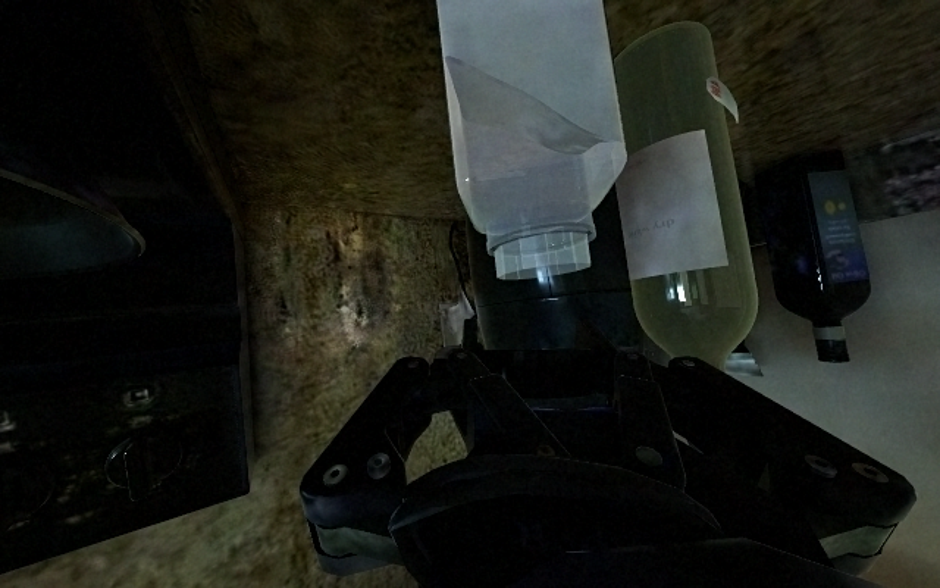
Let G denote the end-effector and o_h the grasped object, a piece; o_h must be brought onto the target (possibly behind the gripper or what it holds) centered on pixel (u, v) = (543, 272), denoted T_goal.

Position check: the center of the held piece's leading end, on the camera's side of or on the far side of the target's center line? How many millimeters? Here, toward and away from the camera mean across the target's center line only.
Unclear from this view: probably between 14.0 mm to the camera's side and 13.0 mm to the far side. A closer look or another angle would help.
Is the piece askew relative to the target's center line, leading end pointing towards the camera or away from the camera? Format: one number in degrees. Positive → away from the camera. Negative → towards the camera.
+8
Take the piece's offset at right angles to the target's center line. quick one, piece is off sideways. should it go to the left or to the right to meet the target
to the right
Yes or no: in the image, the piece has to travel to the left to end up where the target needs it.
No
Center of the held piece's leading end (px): (531, 350)
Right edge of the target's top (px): (591, 265)
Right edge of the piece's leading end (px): (590, 349)
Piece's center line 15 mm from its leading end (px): (533, 381)
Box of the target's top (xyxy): [497, 262, 591, 279]
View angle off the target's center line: 83°
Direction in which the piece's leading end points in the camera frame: [-0.01, -0.98, 0.20]
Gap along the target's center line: 39.0 mm
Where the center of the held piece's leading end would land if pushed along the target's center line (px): (522, 272)
